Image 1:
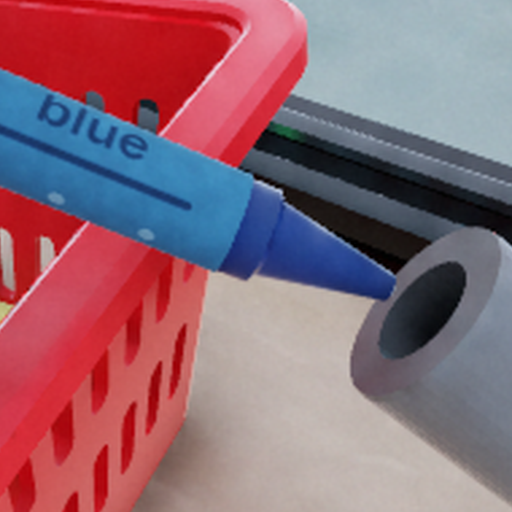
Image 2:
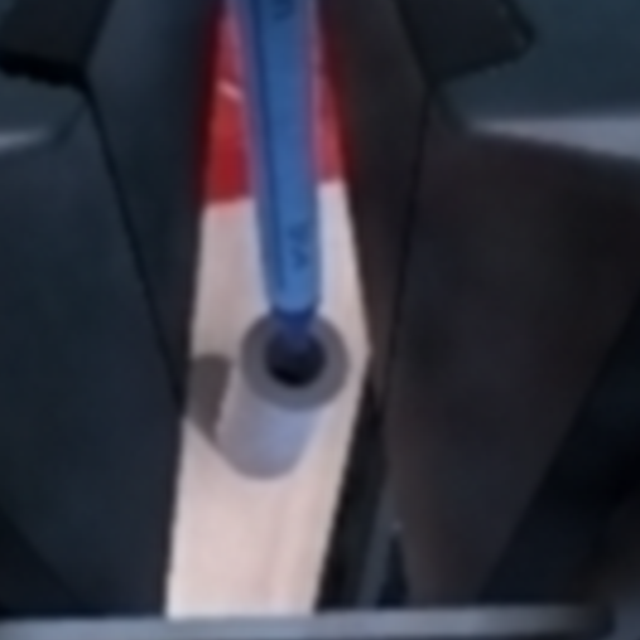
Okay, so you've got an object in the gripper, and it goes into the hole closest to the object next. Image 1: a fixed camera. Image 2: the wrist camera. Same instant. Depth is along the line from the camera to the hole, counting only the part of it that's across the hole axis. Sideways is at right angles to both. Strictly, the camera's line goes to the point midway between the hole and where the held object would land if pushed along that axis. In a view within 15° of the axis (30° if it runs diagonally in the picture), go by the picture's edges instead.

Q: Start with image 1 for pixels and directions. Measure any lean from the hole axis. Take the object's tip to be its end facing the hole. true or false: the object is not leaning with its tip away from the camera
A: true

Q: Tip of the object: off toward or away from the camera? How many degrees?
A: Toward, 7.1°

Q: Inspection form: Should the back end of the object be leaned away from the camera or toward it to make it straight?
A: The back end should be leaned 7.1° toward the camera.

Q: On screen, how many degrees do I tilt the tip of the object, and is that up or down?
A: 16.0°, down
